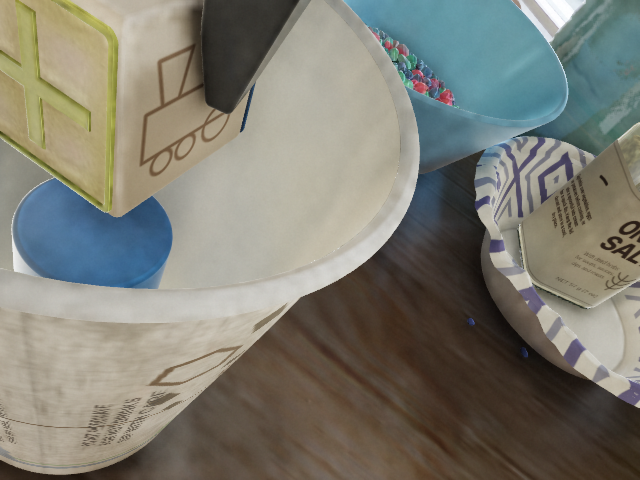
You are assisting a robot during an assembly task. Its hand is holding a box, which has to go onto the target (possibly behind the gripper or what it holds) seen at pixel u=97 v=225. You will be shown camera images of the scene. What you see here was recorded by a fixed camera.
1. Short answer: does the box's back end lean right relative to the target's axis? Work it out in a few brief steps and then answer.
Bottom at (117, 128)
20 mm back along its center line: (120, 16)
If it were straight, that would be at (134, 22)
The difference has a component of 15.5 px left
At about 7.92 px/mm, that's 15.5 / 7.92 = 2.0 mm
Its back end leans asin(2.0 / 20) = 6° that way, so its bottom points right
Answer: no
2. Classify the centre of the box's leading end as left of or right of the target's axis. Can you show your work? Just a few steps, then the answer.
Bottom at (117, 128), target at (97, 225)
Gap along the axis ≈ 24.9 mm
Pushed straight on, it lands at (103, 219)
Its miss has a component of 4.9 px right
Scale that way ≈ 5.45 px/mm
Offset = 4.9 / 5.45 = 0.9 mm
Answer: right
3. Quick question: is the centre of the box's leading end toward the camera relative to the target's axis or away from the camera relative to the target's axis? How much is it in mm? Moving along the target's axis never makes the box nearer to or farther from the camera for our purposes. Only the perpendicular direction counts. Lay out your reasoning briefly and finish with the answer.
Bottom at (117, 128), target at (97, 225)
Gap along the axis ≈ 24.9 mm
Pushed straight on, it lands at (103, 219)
Its miss has a component of 6.7 px away from the camera
Scale that way ≈ 3.97 px/mm
Offset = 6.7 / 3.97 = 1.7 mm
Answer: away, 1.7 mm
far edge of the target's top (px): (105, 170)
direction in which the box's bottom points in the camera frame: [-0.30, 0.62, 0.73]
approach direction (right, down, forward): [-0.39, 0.58, 0.71]
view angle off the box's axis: 49°
